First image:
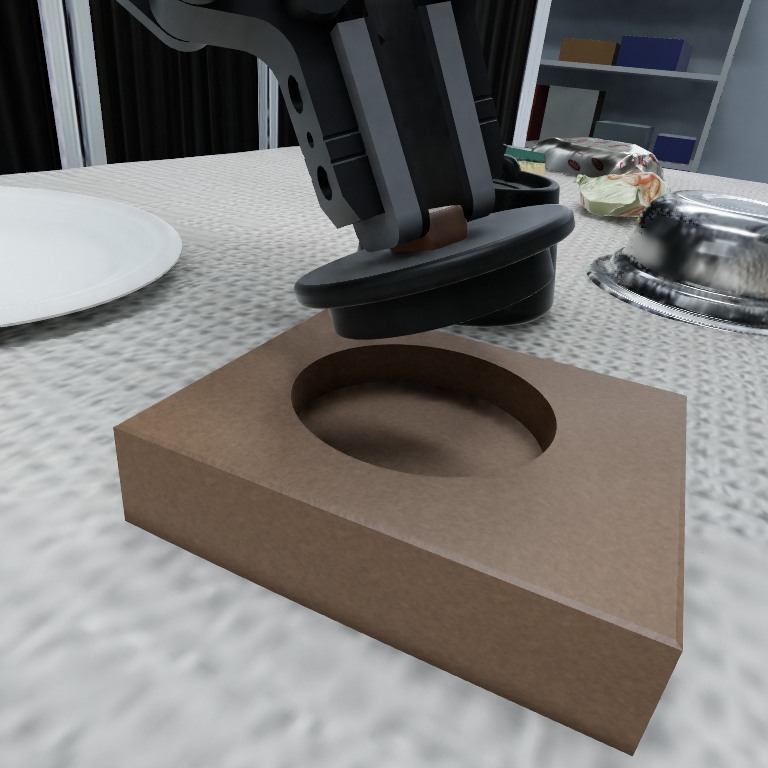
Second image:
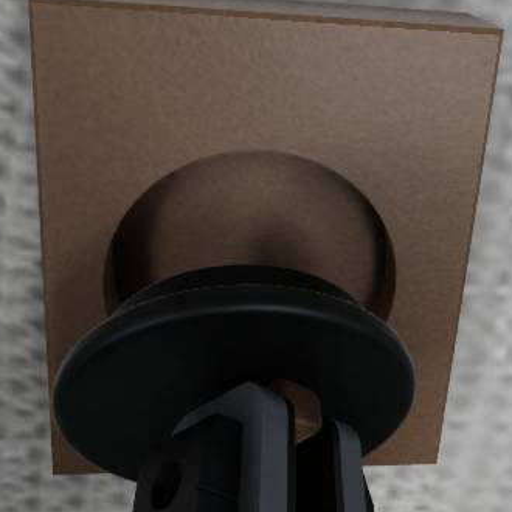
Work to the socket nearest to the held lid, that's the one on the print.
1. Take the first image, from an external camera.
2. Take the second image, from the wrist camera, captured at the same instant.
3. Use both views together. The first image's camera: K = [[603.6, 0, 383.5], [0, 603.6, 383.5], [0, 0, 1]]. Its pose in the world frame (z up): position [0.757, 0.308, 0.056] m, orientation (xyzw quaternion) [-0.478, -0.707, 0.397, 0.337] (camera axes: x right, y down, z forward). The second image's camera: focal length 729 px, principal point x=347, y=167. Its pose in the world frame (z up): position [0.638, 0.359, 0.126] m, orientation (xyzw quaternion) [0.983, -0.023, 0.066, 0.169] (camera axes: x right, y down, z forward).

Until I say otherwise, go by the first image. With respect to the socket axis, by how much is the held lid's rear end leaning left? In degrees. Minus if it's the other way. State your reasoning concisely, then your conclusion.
Leading end at x=441, y=300
10 mm back along its center line: x=430, y=255
If it were straight, that would be at x=448, y=255
The difference has a component of 18.0 px left
At about 4.76 px/mm, that's 18.0 / 4.76 = 3.8 mm
Its rear end leans asin(3.8 / 10) = 22° that way, so its leading end points right
So: 22
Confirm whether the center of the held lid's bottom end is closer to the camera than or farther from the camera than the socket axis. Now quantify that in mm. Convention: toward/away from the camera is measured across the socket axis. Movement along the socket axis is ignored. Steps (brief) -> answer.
The first image: leading end at x=441, y=300, socket at x=423, y=398
The second image: leading end at x=240, y=350, socket at x=253, y=287
Let g be the gap along the axis, d the offset away from the first image's camera, and s the offset to the right in the first image
s ≈ 0.8 mm
In the first image it looks 21.6 mm out along the axis: 0.88 g + 0.47 d = 21.6
In the second image it looks -2.8 mm across the axis (right is positive): -0.97 d - 0.22 s = -2.8
Solving: g = 23.1 mm, d = 2.7 mm
So: 2.7 mm farther
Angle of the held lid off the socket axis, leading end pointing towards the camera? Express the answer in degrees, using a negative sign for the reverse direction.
6
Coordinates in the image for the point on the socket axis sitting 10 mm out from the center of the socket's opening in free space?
x=429, y=359
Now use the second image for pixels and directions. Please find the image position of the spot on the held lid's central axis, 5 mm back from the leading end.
x=240, y=375
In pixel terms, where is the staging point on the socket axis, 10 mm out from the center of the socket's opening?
x=254, y=312
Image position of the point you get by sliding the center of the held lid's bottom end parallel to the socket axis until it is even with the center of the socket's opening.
x=240, y=288
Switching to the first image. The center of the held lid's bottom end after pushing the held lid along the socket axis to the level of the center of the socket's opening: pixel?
x=427, y=393
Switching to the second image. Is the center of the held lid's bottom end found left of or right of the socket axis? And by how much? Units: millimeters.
2.8 mm left
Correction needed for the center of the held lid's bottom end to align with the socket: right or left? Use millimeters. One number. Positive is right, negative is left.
2.8
